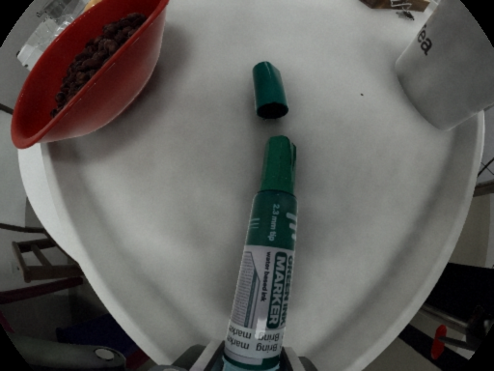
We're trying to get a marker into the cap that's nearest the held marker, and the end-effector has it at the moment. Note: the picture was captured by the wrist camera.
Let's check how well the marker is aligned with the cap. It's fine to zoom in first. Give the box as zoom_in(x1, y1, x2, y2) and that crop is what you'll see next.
zoom_in(130, 40, 360, 270)
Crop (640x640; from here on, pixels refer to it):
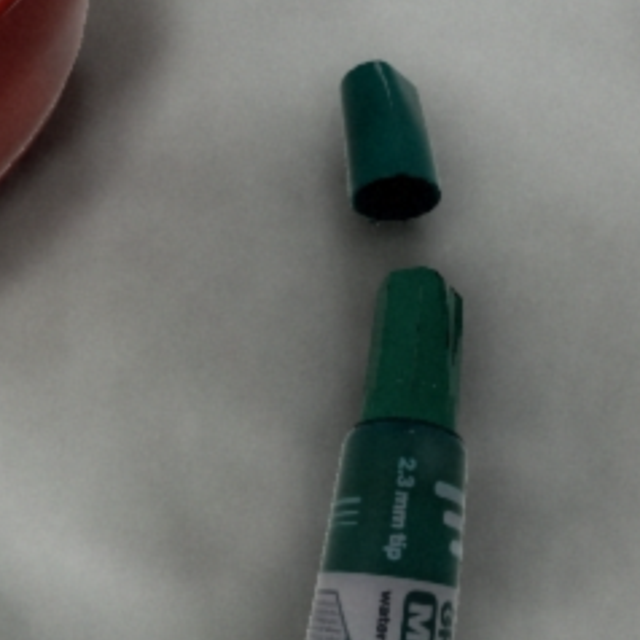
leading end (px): x=420, y=293
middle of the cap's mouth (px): x=395, y=199
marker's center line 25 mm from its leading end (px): x=408, y=419
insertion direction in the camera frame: [-0.06, -0.98, 0.18]
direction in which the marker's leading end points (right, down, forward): [0.16, -0.91, 0.39]
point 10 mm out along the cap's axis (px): x=401, y=244
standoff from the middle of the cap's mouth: 20.1 mm
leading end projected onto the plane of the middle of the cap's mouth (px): x=408, y=199
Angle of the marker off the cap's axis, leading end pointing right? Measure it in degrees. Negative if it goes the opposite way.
10
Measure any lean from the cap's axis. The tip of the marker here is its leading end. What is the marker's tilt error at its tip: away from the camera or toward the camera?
The tip is off by 16° away from the camera.
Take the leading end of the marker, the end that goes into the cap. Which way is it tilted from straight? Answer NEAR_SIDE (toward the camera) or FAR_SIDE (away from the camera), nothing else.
FAR_SIDE
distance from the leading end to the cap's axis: 2.5 mm
